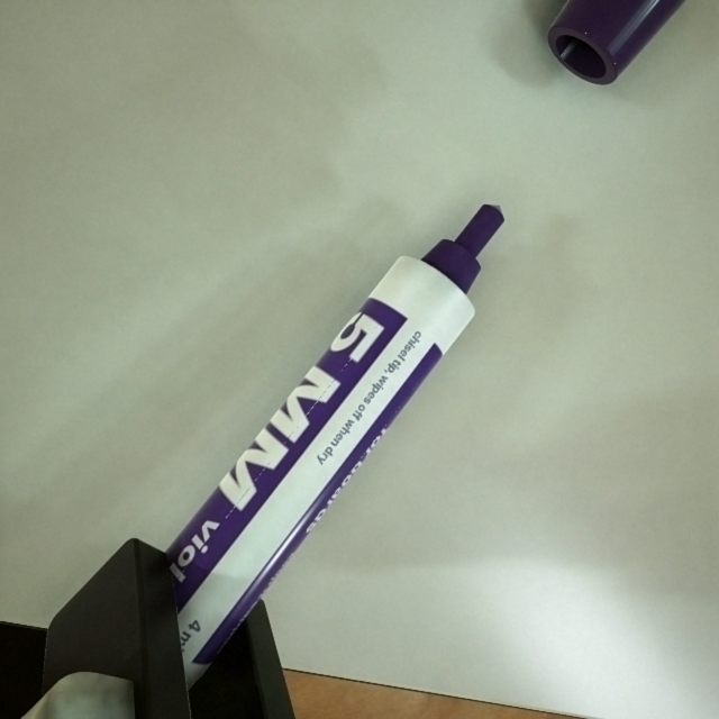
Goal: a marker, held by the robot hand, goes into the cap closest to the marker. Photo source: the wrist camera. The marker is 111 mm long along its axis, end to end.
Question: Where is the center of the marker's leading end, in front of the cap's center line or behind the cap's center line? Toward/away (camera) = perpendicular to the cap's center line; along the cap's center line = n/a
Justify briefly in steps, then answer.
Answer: Leading end at (499, 205), cap at (580, 57)
Gap along the axis ≈ 31.4 mm
Pushed straight in, it lands at (610, 61)
Its miss has a component of 15.3 px toward the viewer
Scale that way ≈ 2.67 px/mm
Offset = 15.3 / 2.67 = 5.7 mm
Answer: In front

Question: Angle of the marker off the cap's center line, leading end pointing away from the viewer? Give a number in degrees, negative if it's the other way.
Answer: 13

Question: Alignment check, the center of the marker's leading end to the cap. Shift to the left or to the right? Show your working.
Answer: Leading end at (499, 205), cap at (580, 57)
Gap along the axis ≈ 31.4 mm
Pushed straight in, it lands at (610, 61)
Its miss has a component of 26.5 px to the right
Scale that way ≈ 5.5 px/mm
Offset = 26.5 / 5.5 = 4.8 mm
Answer: Left
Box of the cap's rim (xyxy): [555, 34, 606, 78]
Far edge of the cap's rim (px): (572, 68)
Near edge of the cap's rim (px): (589, 44)
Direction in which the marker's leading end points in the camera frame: [0.61, -0.78, 0.11]
